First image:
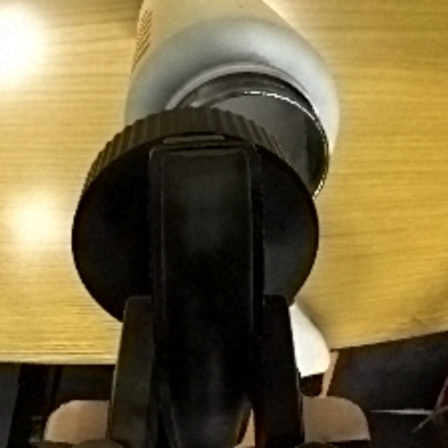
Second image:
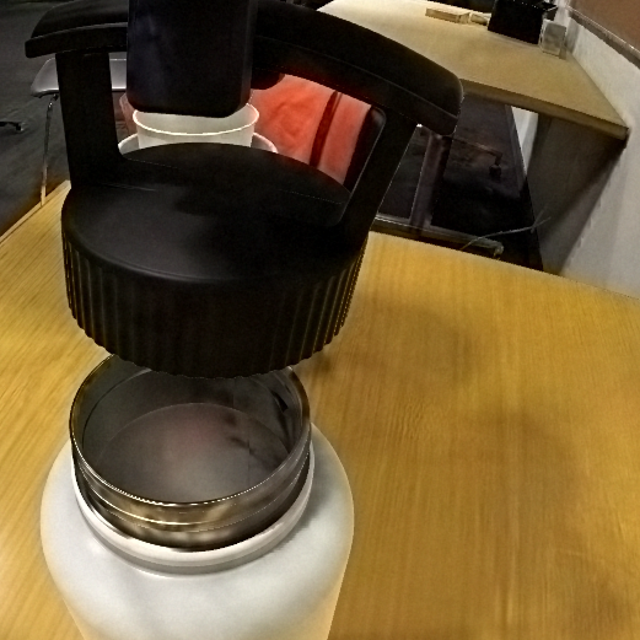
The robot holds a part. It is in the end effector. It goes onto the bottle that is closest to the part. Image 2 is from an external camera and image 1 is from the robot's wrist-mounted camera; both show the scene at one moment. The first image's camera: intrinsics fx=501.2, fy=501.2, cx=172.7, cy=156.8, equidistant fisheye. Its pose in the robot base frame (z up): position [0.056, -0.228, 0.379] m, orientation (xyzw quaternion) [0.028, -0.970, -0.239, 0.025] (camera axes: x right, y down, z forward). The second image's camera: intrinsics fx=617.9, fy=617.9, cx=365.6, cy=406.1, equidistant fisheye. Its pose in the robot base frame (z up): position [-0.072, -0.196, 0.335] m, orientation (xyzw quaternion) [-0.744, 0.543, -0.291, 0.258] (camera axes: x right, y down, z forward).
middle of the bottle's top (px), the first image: (249, 170)
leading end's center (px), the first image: (192, 211)
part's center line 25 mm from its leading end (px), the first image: (197, 258)
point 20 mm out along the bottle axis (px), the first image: (259, 201)
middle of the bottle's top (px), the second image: (188, 406)
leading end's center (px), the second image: (209, 284)
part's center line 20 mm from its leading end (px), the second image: (215, 210)
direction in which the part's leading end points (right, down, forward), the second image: [-0.22, 0.69, 0.68]
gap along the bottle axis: 20.7 mm
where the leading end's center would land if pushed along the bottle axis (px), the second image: (209, 350)
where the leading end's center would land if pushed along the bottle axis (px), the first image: (188, 177)
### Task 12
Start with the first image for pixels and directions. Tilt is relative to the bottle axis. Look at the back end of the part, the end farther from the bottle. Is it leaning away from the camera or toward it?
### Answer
Toward it
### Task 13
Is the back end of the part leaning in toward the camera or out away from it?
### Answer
toward
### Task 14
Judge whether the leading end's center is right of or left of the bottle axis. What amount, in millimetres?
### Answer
20.8 mm left
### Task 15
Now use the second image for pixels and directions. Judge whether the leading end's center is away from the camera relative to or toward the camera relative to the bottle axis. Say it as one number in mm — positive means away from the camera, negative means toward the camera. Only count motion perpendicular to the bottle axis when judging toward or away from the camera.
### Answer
20.1
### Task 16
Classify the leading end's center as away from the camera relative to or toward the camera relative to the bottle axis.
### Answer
away
